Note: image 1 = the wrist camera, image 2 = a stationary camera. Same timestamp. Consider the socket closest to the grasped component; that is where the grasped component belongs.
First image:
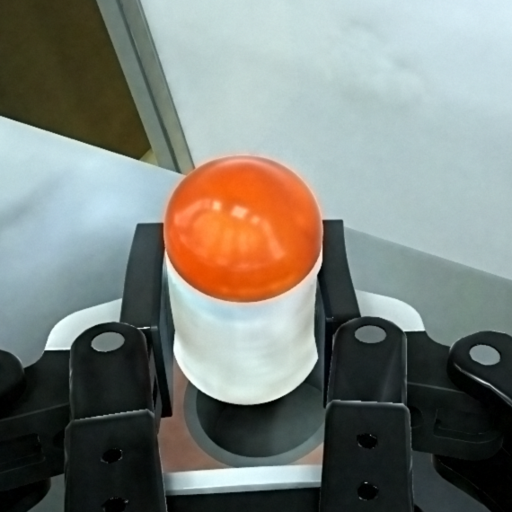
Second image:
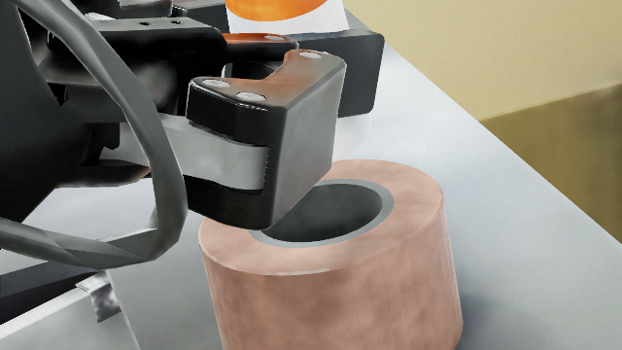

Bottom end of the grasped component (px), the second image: [310, 133]
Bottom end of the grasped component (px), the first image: [248, 338]
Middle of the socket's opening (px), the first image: [264, 394]
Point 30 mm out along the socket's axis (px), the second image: [301, 113]

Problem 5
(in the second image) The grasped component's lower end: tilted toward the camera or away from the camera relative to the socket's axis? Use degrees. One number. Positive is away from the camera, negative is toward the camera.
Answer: 13
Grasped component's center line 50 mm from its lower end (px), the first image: [244, 221]
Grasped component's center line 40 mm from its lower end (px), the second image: [284, 10]
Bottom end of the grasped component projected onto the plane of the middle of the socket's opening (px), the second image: [324, 209]
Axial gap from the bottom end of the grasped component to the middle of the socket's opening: 23.2 mm

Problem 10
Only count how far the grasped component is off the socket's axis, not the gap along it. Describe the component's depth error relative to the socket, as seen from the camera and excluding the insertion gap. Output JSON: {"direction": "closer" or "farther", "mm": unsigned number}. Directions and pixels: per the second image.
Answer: {"direction": "farther", "mm": 1.4}

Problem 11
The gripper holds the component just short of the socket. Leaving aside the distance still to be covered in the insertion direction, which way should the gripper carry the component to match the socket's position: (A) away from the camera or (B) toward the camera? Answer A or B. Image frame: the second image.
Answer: B
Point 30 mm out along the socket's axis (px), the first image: [243, 328]
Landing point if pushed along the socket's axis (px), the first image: [263, 387]
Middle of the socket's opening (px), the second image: [320, 212]
